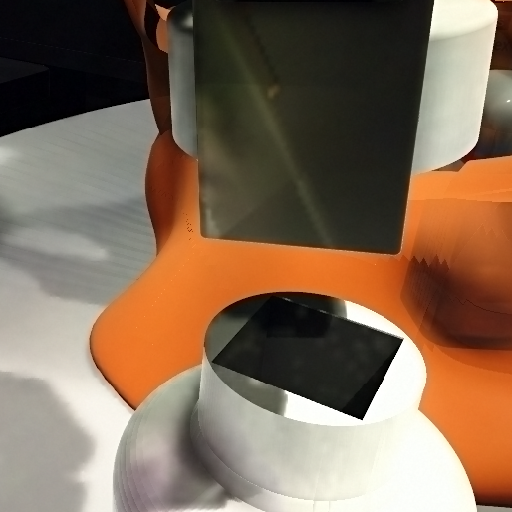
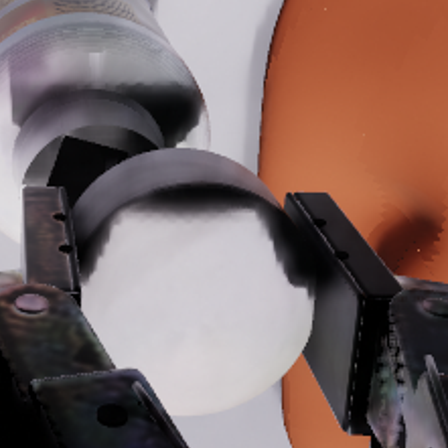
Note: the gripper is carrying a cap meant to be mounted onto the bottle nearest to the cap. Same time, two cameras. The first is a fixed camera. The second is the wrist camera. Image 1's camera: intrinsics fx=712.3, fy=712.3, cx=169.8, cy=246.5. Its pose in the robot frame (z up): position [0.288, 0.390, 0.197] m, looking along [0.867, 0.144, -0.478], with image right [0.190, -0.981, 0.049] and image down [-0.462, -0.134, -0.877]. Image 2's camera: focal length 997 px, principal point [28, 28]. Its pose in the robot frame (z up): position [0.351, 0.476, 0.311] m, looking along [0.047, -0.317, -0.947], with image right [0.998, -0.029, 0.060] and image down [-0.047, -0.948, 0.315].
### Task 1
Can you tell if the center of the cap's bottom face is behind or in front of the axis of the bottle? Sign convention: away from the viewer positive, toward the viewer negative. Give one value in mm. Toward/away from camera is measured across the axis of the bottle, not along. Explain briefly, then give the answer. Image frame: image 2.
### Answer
Image 2: leading end at [174, 259], bottle at [98, 196]
Image 1: leading end at [319, 125], bottle at [313, 349]
Let g be the gap along the axis, d the offset away from image 2's camera, and s the offset to the right in image 2
s ≈ 9.7 mm
In image 2 it looks 13.1 mm out along the axis: 0.48 g + 0.87 d - 0.04 s = 13.1
In image 1 it looks 29.3 mm out along the axis: 0.82 g + 0.2 d + 0.54 s = 29.3
Solving: g = 29.5 mm, d = -0.8 mm
So: -0.8

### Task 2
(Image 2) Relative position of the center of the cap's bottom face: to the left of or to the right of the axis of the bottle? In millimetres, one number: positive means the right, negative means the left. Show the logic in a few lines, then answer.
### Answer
Leading end at [174, 259], bottle at [98, 196]
Gap along the axis ≈ 29.6 mm
Pushed straight on, it lands at [144, 177]
Its miss has a component of 49.7 px to the right
Scale that way ≈ 5.12 px/mm
Offset = 49.7 / 5.12 = 9.7 mm
So: 9.7

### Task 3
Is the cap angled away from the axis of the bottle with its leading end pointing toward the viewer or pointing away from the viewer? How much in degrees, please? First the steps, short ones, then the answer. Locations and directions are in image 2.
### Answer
If it were straight, the cap would be seen about 33° from end-on
It's seen about 28° from end-on
Its tail end leans 33 - 28 = 5° toward the viewer, so its leading end points away from the viewer
So: Away, 5°

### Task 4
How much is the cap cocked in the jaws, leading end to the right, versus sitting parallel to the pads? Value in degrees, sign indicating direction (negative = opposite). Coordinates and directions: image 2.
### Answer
-1

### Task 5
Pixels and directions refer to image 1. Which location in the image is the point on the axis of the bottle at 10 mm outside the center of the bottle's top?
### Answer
[324, 289]

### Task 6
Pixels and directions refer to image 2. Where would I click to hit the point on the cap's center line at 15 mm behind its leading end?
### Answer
[192, 302]

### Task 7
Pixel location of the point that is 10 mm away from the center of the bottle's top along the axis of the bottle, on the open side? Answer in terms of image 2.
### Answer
[105, 222]

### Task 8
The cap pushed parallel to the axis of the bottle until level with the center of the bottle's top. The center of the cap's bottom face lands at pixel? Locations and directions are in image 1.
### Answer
[290, 311]

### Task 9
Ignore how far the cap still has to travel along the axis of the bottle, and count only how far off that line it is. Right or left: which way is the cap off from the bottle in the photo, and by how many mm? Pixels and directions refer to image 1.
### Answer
Left, 4.1 mm

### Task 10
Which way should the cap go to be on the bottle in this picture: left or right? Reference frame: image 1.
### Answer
right
